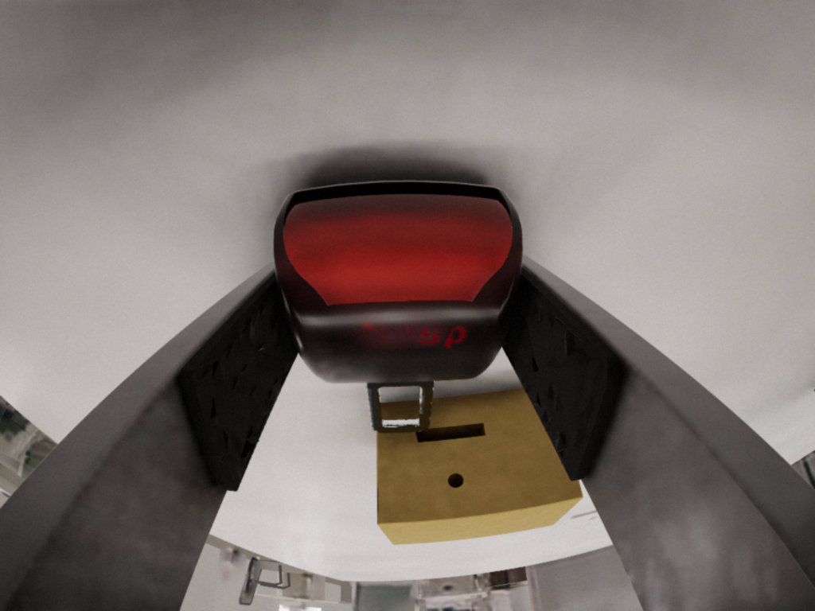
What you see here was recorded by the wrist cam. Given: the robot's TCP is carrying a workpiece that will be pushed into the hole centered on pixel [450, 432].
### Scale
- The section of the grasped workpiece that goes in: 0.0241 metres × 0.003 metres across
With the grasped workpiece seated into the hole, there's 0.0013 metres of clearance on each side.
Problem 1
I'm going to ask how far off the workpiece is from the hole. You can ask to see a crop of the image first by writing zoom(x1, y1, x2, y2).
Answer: zoom(260, 210, 530, 480)
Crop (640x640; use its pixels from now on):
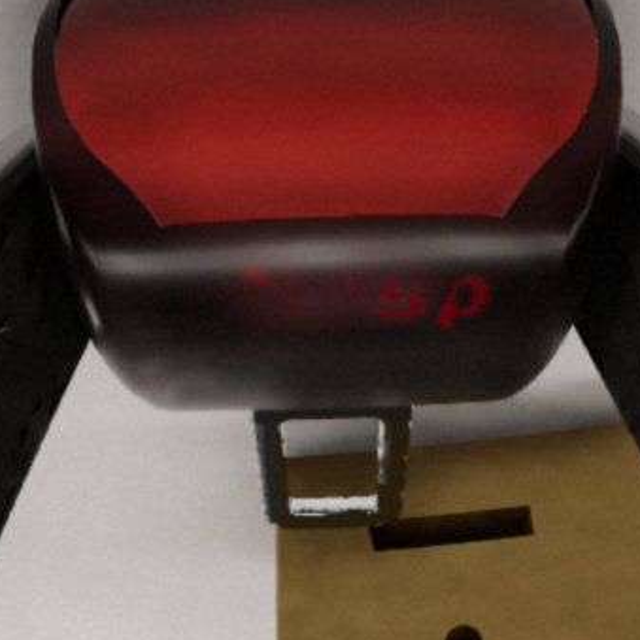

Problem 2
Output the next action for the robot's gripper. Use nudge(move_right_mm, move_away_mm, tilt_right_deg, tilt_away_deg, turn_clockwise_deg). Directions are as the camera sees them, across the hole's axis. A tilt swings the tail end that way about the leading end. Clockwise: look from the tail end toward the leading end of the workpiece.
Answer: nudge(18.1, 1.8, -6, -2, 0)

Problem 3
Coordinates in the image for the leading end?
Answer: [333, 521]

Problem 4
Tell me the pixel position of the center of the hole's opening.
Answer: [450, 529]

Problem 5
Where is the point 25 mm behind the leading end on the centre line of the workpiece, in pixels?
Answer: [331, 426]

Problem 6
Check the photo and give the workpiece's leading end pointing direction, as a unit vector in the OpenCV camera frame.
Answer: [-0.01, 0.75, 0.66]

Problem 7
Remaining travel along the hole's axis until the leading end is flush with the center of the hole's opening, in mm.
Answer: 11 mm

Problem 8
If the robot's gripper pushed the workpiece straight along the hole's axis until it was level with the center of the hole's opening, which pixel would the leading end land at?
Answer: [340, 550]

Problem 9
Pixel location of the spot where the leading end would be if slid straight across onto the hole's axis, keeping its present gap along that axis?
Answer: [450, 498]
